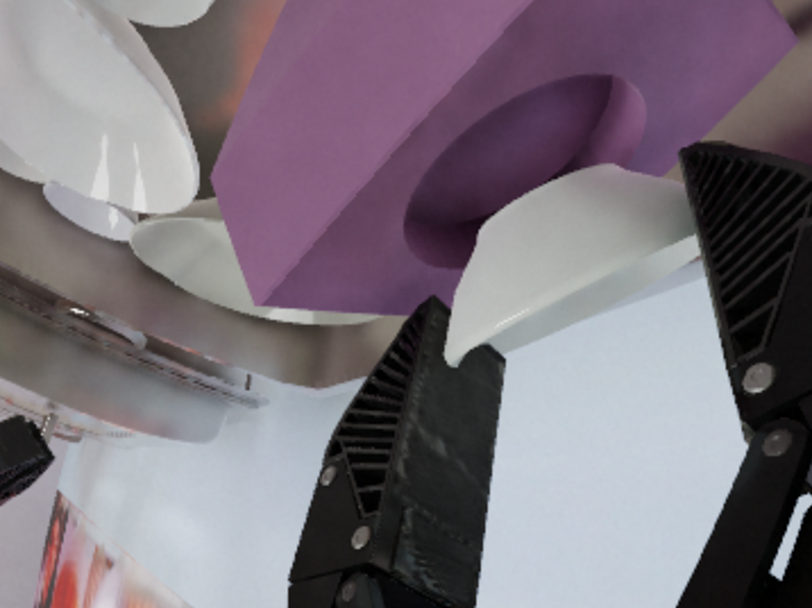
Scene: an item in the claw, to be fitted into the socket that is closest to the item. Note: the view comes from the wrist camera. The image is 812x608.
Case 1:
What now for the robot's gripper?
Swing the item's back end 8 degrees to the right and 13 degrees nearer to the camera, pivoting on its leading end. Move the item 0.0030 m nearer to the camera. Then guide it straight in.
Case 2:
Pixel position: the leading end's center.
[549, 204]
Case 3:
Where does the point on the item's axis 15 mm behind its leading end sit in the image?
[579, 263]
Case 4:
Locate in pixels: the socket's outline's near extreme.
[485, 114]
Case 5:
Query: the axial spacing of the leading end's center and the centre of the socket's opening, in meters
0.0060
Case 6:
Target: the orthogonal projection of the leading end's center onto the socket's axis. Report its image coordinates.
[545, 200]
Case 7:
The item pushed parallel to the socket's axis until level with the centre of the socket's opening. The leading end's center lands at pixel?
[536, 185]
